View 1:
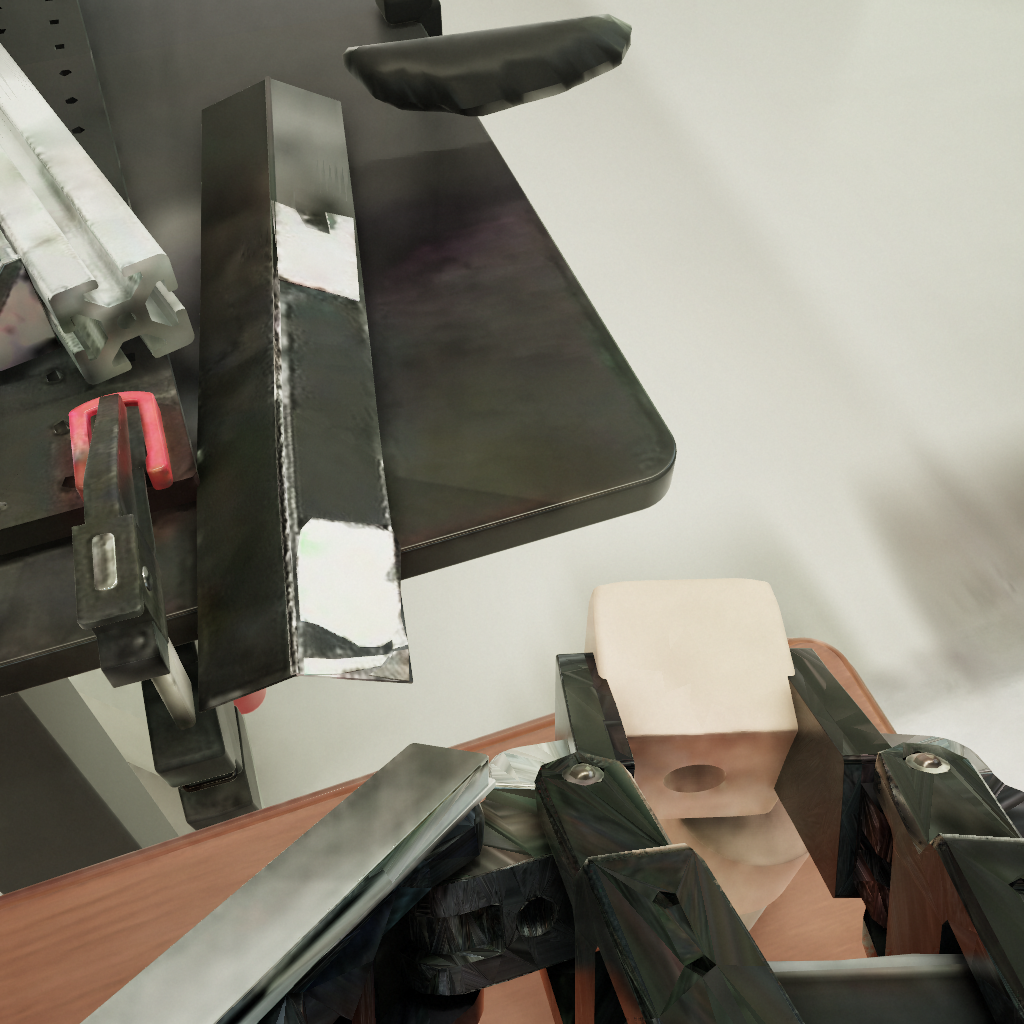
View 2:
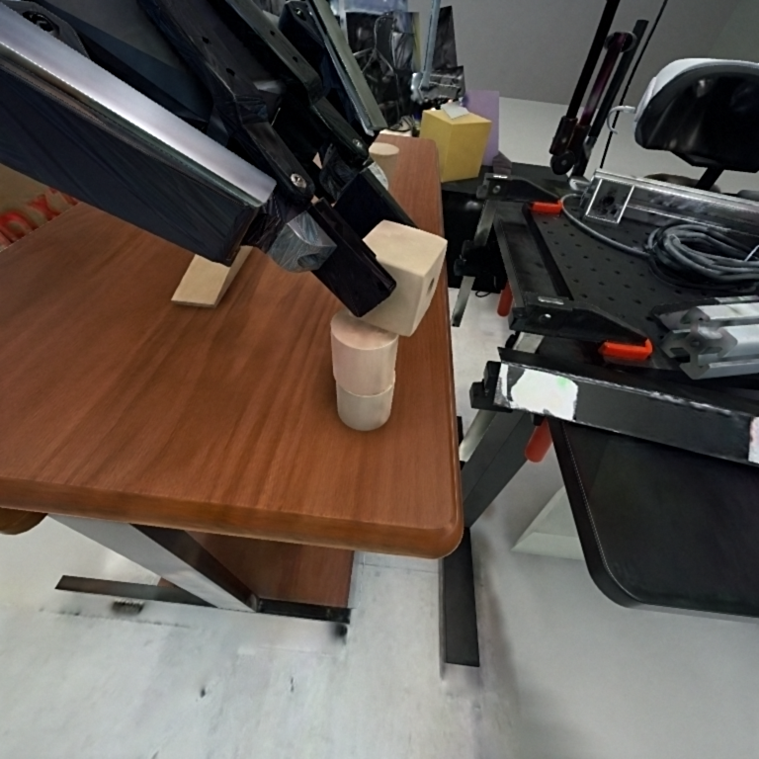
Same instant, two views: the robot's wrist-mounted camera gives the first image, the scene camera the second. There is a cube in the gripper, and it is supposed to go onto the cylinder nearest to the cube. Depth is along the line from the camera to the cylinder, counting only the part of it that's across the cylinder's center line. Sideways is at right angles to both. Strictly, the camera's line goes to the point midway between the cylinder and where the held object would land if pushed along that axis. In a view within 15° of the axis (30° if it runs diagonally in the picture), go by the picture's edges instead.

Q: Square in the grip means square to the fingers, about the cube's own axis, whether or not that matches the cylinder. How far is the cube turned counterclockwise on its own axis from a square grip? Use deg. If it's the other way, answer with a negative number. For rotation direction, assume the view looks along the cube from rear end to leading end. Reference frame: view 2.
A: 0

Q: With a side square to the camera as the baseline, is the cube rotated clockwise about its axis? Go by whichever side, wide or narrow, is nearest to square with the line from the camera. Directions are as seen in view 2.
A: Yes

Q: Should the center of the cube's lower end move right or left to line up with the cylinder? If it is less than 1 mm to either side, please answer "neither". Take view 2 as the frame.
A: Left

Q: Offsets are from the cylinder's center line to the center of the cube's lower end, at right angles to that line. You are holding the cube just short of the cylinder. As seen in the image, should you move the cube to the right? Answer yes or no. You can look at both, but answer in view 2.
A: No

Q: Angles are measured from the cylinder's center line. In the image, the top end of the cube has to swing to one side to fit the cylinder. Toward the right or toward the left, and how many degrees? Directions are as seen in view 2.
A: Toward the left, 2°

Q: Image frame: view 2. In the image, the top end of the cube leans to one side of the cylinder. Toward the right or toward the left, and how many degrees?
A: Toward the right, 2°

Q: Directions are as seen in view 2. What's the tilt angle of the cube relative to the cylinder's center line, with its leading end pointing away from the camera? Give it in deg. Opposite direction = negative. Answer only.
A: 1

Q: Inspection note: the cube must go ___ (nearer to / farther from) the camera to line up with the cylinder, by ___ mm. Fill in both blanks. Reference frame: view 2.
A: Nearer to, 9.9 mm
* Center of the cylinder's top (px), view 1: (749, 781)
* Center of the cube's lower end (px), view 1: (672, 743)
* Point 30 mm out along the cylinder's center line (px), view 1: (785, 700)
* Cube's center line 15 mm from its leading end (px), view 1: (682, 700)
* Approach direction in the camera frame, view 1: [0.00, 0.61, 0.79]
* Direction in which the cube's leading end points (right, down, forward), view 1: [0.00, 0.64, 0.76]
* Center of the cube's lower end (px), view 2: (391, 308)
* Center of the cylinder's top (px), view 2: (365, 324)
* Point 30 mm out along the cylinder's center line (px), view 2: (369, 258)
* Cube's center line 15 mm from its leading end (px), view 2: (396, 278)
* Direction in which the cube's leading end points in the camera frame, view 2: [-0.11, 0.64, 0.76]
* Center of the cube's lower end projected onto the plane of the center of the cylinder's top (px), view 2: (391, 312)
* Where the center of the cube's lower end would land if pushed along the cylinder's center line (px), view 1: (670, 748)

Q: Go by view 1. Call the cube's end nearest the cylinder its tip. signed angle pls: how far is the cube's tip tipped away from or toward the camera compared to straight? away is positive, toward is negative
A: -2°

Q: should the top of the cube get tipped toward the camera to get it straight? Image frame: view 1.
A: yes

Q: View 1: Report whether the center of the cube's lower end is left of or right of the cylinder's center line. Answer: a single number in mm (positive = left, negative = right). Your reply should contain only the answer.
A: 14.4
